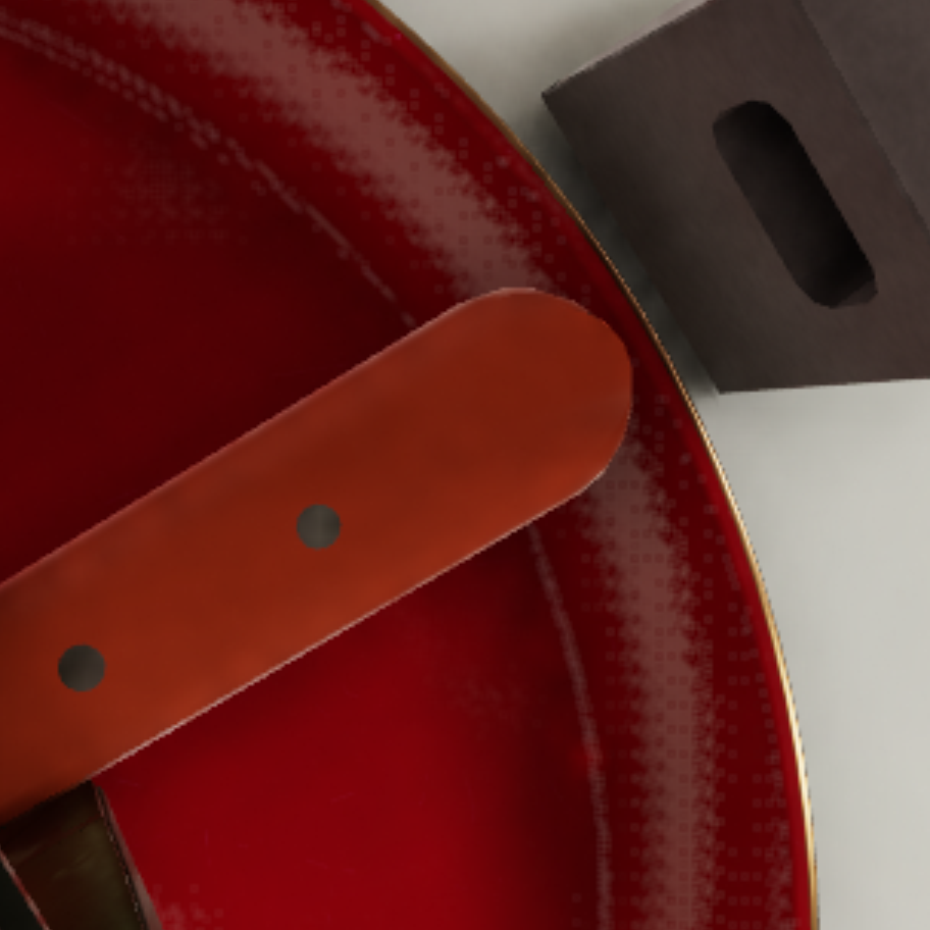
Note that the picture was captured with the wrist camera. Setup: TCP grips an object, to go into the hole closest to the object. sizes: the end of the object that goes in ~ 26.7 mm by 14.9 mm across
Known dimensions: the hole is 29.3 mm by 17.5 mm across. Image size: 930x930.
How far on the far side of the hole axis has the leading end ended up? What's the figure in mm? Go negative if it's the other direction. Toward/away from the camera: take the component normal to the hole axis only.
4.6

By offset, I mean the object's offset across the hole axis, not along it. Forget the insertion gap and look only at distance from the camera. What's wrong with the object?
Too far from the camera.

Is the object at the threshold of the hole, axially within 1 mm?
No
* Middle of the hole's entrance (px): [792, 207]
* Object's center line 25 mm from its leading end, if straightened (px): [442, 463]
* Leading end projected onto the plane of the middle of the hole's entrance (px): [779, 220]
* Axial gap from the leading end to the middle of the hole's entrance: 30.1 mm

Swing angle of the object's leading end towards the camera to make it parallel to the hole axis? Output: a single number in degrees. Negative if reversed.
-1
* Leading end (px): [600, 349]

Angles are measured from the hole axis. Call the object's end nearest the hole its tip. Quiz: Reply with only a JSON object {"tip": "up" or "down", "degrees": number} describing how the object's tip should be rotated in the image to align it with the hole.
{"tip": "up", "degrees": 5}

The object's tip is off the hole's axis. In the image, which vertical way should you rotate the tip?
Up
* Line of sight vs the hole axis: 59°
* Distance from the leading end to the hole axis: 4.6 mm
